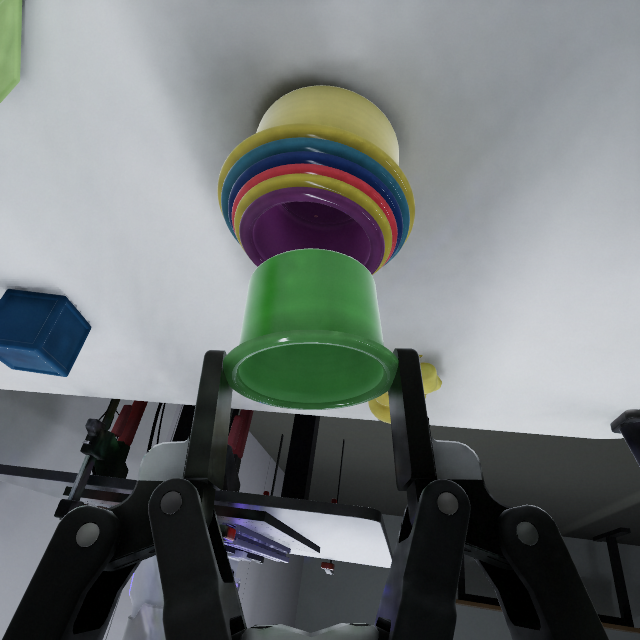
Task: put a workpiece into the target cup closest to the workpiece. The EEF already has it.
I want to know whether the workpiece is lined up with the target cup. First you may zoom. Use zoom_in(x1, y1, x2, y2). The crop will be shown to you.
zoom_in(170, 50, 550, 430)
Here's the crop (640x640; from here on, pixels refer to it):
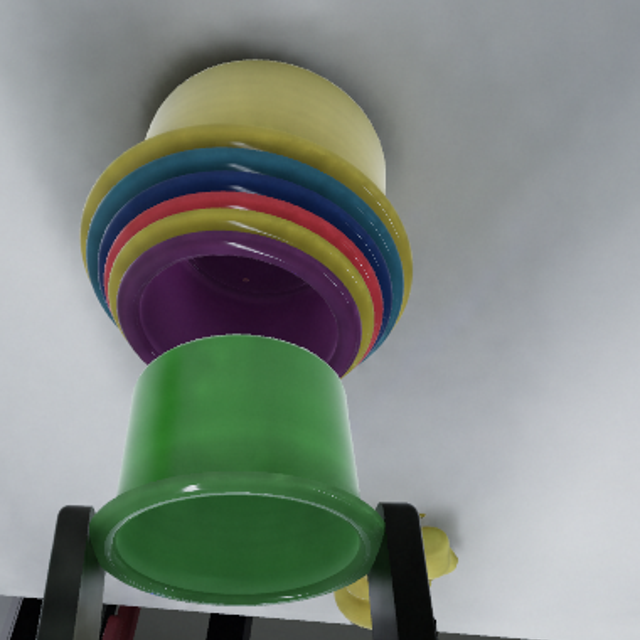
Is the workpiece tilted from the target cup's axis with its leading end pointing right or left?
left
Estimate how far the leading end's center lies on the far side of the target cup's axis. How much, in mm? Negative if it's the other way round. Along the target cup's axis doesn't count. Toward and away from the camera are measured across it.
-9
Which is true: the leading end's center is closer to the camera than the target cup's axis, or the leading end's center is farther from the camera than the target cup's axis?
closer
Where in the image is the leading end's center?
x=239, y=397
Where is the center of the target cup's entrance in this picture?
x=236, y=335
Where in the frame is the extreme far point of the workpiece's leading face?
x=228, y=450
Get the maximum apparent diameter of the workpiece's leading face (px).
202 px
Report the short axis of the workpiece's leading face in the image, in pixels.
121 px
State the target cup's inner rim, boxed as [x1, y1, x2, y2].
[135, 256, 339, 396]
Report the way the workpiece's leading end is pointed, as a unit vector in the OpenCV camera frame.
[0.00, -0.85, 0.53]
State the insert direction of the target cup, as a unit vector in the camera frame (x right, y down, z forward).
[0.14, -0.84, 0.53]
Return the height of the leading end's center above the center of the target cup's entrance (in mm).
24 mm
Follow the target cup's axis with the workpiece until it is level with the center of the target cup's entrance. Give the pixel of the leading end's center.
x=255, y=312
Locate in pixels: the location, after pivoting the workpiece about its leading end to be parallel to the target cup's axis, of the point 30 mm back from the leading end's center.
x=216, y=522
